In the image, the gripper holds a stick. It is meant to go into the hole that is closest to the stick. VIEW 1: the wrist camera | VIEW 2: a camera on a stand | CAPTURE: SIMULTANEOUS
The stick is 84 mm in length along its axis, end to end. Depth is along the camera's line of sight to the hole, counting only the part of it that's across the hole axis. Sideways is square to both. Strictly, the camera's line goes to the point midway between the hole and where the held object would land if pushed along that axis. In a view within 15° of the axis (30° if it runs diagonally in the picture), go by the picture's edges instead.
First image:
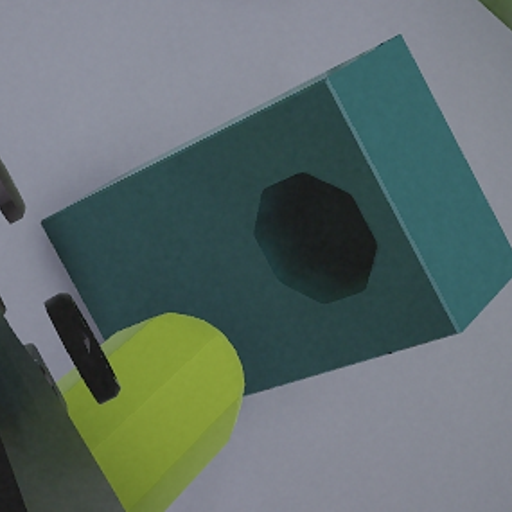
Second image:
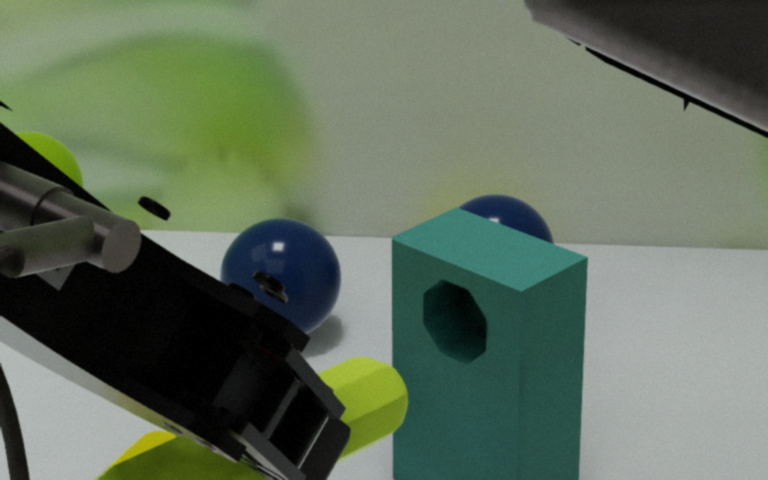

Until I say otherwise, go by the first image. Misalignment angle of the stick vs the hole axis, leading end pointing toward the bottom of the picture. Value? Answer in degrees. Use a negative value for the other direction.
-3

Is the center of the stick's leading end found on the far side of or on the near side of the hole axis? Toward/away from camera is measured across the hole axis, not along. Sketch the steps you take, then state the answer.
The first image: leading end at (197, 362), hole at (313, 239)
The second image: leading end at (385, 390), hole at (454, 322)
Let g be the gap along the axis, d the offset away from the first image's camera, and s the offset downward in the first image
s ≈ 3.3 mm
In the first image it looks 22.1 mm out along the axis: 0.63 g + 0.78 d - 0.01 s = 22.1
In the second image it looks 6.6 mm across the axis (down is positive): 0.91 d + 0.42 s = 6.6
Solving: g = 28.0 mm, d = 5.7 mm
So: Far side

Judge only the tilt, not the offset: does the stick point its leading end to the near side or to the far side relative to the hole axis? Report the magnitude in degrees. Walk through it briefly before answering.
Leading end at (197, 362)
20 mm back along its center line: (114, 441)
If it were straight, that would be at (103, 438)
The difference has a component of 6.3 px to the near side
At about 5.24 px/mm, that's 6.3 / 5.24 = 1.2 mm
Its back end leans asin(1.2 / 20) = 3° that way, so its leading end points to the far side
So: 3° to the far side
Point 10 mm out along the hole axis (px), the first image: (278, 266)
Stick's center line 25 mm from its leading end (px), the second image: (308, 427)
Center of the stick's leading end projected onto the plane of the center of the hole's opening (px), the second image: (469, 346)
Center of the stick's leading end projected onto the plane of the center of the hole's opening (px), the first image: (304, 275)
